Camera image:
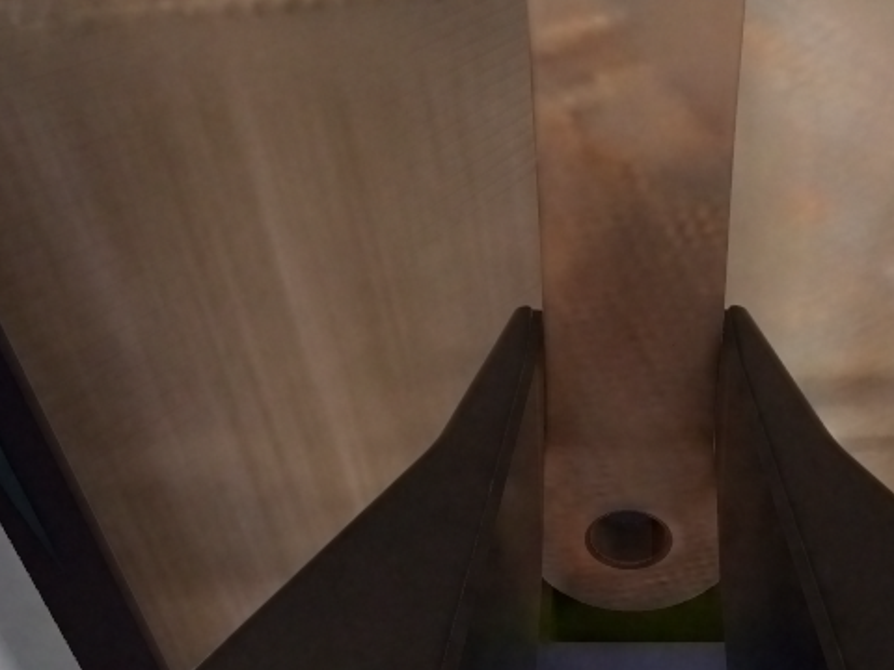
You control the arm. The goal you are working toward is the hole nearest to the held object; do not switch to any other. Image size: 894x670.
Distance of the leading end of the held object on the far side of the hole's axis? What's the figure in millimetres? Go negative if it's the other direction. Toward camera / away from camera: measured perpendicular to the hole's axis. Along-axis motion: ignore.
2.6

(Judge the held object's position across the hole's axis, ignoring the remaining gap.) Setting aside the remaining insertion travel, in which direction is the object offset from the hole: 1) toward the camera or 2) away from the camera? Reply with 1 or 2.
2

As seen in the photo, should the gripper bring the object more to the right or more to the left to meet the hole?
It should bring it more to the right.

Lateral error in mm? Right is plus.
-4.3 mm

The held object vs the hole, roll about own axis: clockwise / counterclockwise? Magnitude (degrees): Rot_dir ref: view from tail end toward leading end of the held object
clockwise, 1°

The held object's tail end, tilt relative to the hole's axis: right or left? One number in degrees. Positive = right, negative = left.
1

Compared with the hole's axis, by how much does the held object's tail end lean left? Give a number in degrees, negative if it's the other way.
-1

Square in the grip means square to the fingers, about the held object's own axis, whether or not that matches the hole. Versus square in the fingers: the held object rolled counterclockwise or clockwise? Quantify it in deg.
clockwise, 1°

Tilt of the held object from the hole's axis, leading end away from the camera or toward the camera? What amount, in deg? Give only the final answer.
away, 1°

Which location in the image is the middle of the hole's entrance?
(664, 611)

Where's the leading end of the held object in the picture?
(629, 590)

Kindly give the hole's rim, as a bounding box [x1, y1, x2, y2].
[548, 582, 782, 642]

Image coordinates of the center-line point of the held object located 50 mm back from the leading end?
(634, 254)

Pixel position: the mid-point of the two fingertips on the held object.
(639, 357)

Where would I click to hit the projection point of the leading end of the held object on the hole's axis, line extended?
(664, 606)

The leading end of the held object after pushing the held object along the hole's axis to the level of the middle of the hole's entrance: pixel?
(629, 594)
